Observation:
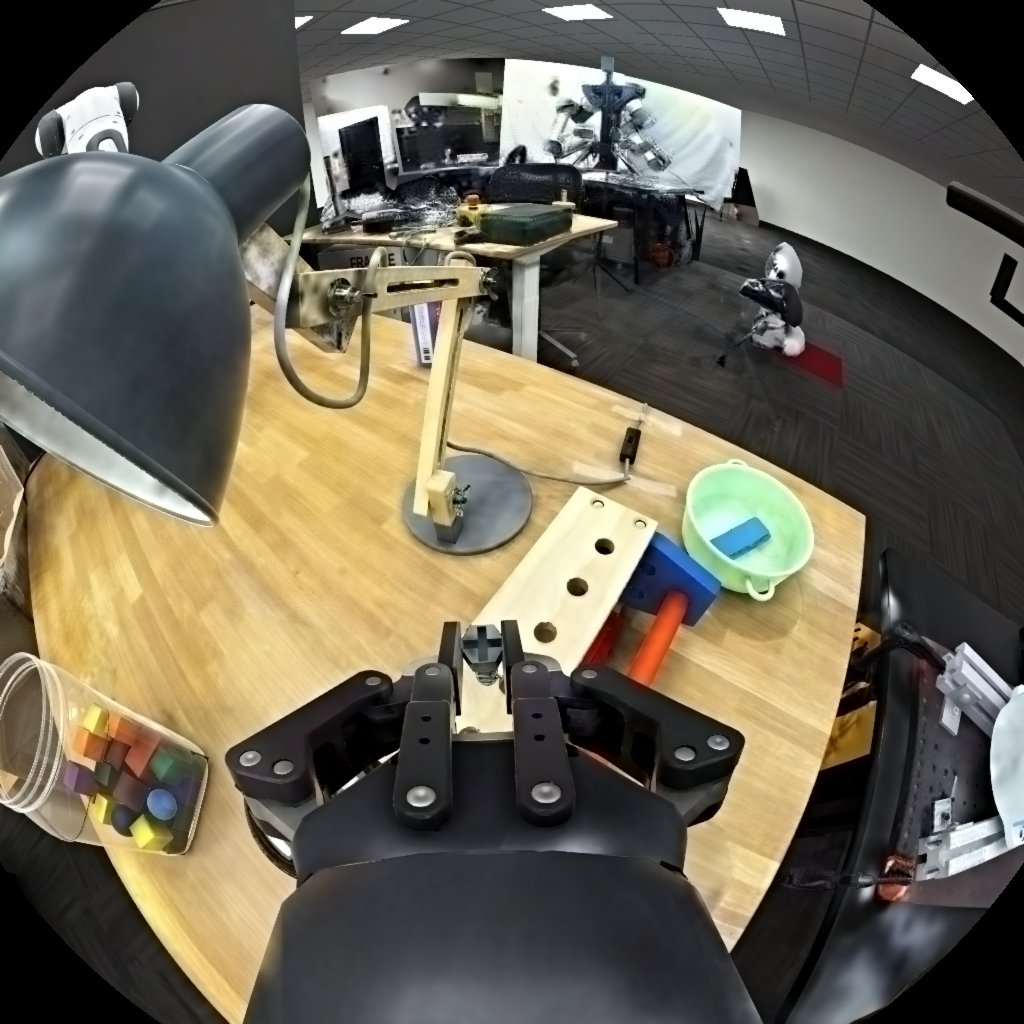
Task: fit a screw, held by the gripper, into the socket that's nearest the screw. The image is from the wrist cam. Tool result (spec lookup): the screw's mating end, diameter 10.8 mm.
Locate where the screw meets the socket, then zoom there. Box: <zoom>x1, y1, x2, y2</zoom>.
<zoom>430, 620, 560, 750</zoom>
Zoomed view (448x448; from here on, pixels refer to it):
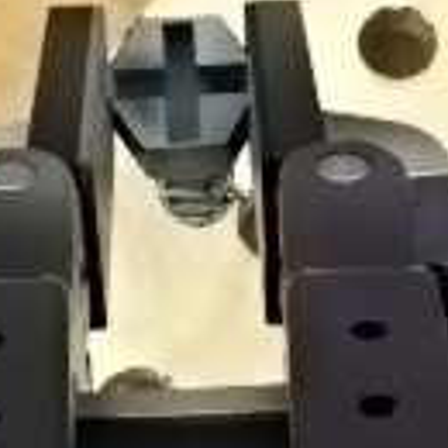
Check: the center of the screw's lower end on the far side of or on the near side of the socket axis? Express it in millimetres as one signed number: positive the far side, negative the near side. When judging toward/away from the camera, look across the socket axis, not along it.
-7
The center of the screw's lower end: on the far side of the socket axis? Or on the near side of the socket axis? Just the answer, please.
Near side
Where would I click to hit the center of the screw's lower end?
[199, 205]
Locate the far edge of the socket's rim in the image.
[274, 181]
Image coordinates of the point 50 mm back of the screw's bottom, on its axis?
[181, 85]
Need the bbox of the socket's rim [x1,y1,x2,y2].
[236, 181, 321, 260]
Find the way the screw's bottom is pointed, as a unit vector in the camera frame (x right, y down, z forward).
[-0.01, 0.63, 0.78]
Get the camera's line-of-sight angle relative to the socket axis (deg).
17°
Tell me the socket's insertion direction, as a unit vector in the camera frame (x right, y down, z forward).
[0.01, 0.65, 0.76]
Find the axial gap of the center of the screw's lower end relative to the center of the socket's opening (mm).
33 mm
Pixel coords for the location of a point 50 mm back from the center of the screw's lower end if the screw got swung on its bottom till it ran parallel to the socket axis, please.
[175, 76]
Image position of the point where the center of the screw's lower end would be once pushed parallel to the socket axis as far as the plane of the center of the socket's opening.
[209, 263]
